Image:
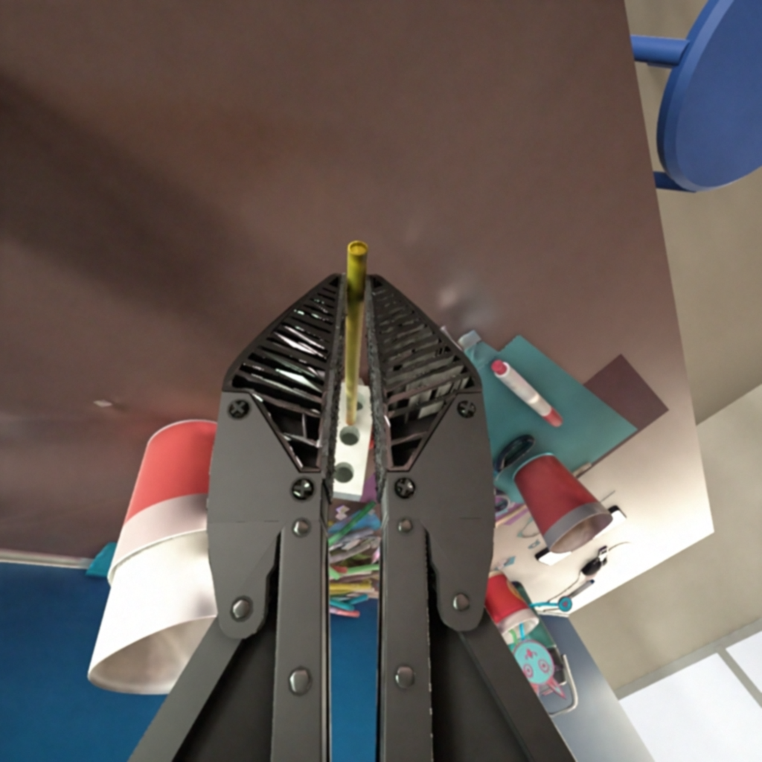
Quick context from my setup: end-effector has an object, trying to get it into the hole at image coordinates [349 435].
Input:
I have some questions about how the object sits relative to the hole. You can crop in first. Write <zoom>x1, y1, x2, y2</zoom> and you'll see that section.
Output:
<zoom>310, 370, 410, 470</zoom>
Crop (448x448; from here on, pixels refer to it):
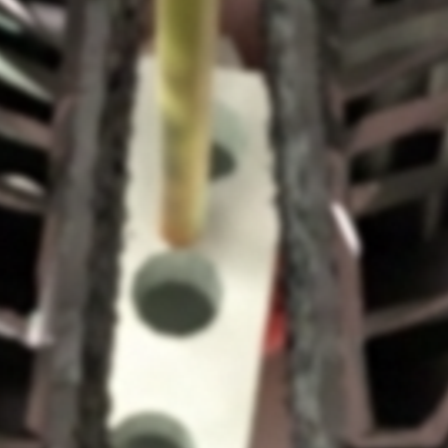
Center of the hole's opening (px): [177, 293]
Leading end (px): [180, 228]
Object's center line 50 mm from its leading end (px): [189, 31]
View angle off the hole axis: 14°
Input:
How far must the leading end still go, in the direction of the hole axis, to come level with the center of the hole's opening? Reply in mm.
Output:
Hard to tell when looking along the axis: probably 0 to 19 mm. A look from the side would help.
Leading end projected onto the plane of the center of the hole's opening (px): [180, 229]
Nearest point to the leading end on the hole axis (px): [177, 291]
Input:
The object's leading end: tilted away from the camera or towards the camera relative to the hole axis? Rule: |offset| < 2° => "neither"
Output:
Towards
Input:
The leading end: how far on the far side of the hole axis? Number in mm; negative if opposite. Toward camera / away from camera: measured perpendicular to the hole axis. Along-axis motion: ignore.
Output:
+8
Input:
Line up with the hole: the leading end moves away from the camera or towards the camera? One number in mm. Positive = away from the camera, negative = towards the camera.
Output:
-8
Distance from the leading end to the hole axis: 8 mm
